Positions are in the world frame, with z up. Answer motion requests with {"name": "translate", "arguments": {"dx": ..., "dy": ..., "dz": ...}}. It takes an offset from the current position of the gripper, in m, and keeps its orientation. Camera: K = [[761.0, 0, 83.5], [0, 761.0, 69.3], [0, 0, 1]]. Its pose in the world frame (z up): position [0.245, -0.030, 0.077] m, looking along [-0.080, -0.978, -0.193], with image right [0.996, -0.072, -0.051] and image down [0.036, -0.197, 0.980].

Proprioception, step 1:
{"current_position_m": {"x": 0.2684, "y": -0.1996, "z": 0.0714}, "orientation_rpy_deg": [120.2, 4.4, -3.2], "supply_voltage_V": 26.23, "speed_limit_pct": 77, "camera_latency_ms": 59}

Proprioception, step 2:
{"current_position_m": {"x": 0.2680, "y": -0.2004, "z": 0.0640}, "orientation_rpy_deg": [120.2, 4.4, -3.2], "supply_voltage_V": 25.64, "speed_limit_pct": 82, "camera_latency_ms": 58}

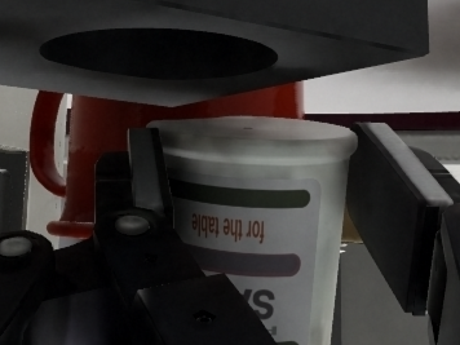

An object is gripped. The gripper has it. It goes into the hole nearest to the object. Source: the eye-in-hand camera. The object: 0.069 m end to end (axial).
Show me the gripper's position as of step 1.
{"x": 0.2684, "y": -0.1996, "z": 0.0714}

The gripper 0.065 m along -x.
{"name": "translate", "arguments": {"dx": -0.0650, "dy": 0.0000, "dz": 0.0000}}

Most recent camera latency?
58 ms

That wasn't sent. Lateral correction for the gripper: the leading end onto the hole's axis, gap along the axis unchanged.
{"name": "translate", "arguments": {"dx": -0.0207, "dy": 0.0228, "dz": 0.0000}}
